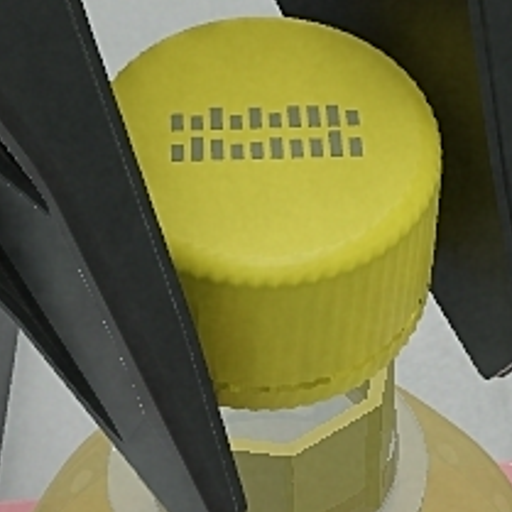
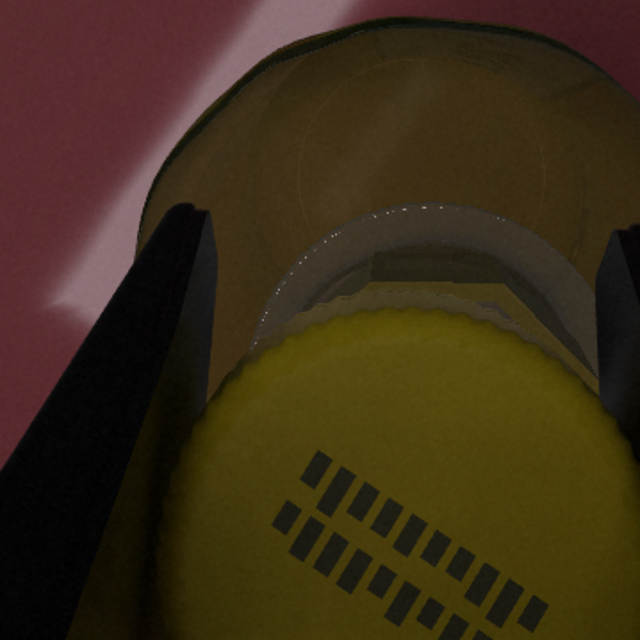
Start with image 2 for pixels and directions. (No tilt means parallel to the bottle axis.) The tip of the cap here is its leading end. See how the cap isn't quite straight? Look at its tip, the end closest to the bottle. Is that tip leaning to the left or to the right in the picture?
Left

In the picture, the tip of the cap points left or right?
left

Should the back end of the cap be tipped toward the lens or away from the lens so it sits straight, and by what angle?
Away from the lens, 6°

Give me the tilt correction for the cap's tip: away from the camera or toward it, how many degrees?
Toward the camera, 6°

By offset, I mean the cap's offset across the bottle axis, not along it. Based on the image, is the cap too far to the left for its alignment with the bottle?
Yes

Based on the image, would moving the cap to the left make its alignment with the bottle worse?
Yes

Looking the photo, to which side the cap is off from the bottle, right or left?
Left

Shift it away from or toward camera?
Toward

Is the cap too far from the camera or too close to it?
Too far from the camera, by 3.1 mm.

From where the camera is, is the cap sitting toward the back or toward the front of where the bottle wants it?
back
